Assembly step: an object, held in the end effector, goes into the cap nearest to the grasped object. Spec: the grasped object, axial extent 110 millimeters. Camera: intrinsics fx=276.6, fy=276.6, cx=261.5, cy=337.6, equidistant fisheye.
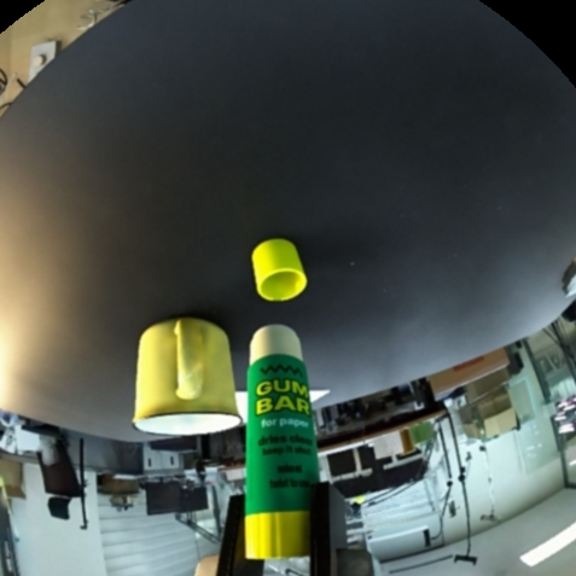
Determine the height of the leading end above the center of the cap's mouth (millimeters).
35.2 mm

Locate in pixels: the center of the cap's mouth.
(282, 285)

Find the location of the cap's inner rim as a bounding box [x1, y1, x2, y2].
[260, 270, 303, 299]

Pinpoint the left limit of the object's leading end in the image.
(253, 343)

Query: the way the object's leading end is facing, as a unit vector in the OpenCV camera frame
[-0.01, -0.71, 0.70]

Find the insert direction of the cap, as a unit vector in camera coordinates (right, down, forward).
[-0.14, -0.87, 0.47]

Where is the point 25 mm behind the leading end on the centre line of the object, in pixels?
(277, 375)

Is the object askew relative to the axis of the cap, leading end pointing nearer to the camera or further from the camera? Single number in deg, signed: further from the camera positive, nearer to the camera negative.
17

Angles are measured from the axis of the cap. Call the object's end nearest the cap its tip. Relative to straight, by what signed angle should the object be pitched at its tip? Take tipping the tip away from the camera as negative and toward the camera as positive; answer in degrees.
+17°

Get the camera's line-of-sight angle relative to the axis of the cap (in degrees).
52 deg

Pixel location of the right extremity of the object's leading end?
(296, 336)

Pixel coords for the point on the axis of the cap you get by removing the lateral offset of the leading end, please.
(293, 334)

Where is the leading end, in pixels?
(275, 339)

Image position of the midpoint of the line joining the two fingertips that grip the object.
(287, 497)

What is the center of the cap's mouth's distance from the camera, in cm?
17.3 cm

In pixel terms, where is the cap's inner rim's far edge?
(284, 298)
